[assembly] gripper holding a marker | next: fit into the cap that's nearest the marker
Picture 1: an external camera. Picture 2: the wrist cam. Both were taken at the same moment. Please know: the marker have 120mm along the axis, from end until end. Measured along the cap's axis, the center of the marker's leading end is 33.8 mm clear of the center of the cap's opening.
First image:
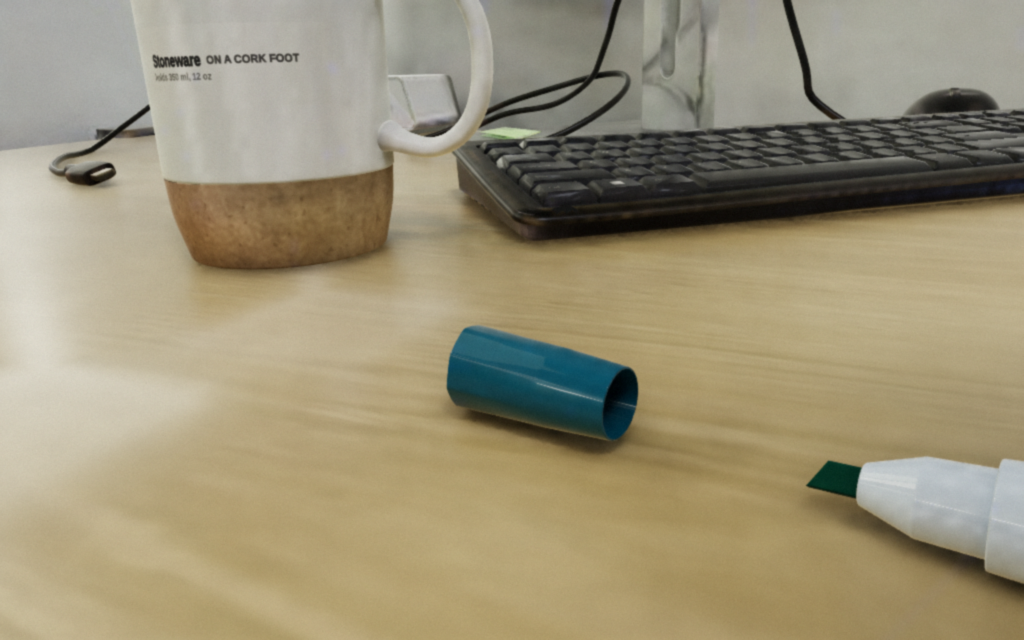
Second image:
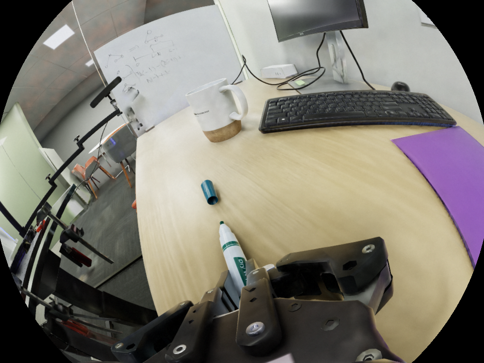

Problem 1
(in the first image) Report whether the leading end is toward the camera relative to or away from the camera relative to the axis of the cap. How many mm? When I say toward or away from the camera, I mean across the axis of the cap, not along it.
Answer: 1.3 mm away
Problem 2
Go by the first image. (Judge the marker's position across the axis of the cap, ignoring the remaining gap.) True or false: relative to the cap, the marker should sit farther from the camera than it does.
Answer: False
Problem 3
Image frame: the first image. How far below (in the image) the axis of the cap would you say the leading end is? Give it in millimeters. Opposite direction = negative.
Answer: 3.9
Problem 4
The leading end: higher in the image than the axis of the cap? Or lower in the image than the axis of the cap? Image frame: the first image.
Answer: lower
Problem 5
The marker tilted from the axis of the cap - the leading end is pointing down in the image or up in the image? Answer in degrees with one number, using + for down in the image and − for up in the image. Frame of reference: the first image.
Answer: 2
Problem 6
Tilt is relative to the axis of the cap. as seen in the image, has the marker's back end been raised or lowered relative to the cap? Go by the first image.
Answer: it's been raised.
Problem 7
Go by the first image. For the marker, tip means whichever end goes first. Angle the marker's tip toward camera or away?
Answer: toward
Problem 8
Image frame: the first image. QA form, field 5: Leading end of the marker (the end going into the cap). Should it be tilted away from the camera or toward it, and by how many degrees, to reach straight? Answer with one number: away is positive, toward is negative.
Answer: -2°
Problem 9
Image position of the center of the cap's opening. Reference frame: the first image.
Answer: [620, 404]
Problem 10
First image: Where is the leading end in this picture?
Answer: [809, 477]
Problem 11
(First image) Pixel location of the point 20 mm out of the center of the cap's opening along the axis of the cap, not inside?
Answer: [727, 431]
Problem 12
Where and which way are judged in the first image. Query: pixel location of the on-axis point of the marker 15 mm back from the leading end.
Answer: [915, 502]
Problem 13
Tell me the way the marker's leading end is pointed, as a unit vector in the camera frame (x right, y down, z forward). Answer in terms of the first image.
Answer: [-0.79, -0.11, 0.60]
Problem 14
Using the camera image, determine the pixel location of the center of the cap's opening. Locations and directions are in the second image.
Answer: [212, 200]
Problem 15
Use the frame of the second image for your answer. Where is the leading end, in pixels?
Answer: [220, 221]
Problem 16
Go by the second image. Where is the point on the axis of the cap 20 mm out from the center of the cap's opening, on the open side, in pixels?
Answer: [216, 211]
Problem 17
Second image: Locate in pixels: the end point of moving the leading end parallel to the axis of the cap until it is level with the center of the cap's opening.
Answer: [213, 202]
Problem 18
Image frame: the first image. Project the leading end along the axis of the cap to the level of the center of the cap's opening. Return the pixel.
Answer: [618, 425]
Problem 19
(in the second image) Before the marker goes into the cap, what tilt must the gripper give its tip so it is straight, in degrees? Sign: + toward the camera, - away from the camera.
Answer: +3°
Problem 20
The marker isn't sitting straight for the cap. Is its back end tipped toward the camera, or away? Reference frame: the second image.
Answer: Toward
